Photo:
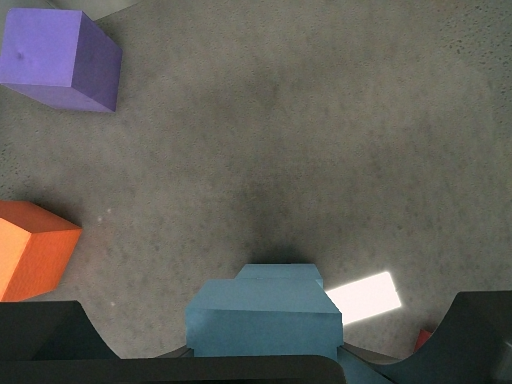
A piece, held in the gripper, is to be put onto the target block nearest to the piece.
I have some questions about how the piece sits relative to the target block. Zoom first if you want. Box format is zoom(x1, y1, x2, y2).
zoom(150, 134, 400, 384)
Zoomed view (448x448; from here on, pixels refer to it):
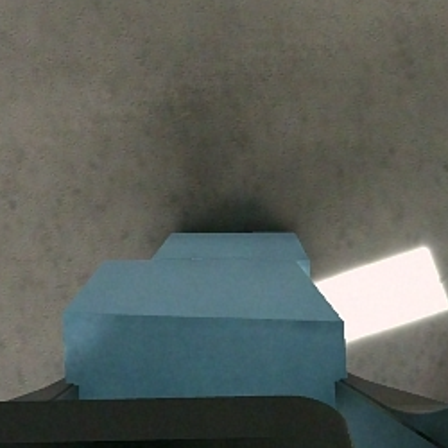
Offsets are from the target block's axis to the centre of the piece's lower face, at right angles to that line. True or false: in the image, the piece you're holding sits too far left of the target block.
True
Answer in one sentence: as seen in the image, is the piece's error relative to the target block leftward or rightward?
Its error is leftward.
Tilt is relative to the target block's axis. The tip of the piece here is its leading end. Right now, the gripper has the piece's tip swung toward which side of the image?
Left
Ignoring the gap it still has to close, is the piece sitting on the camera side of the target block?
Yes
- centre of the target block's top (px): (232, 346)
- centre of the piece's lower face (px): (201, 354)
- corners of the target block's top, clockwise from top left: (150, 258), (310, 256), (317, 438), (154, 435)
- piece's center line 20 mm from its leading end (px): (201, 379)
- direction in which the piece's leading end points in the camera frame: [0.01, 0.09, 1.00]
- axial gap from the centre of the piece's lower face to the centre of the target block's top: 32.2 mm
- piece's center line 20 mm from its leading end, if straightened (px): (195, 381)
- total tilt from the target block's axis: 5°
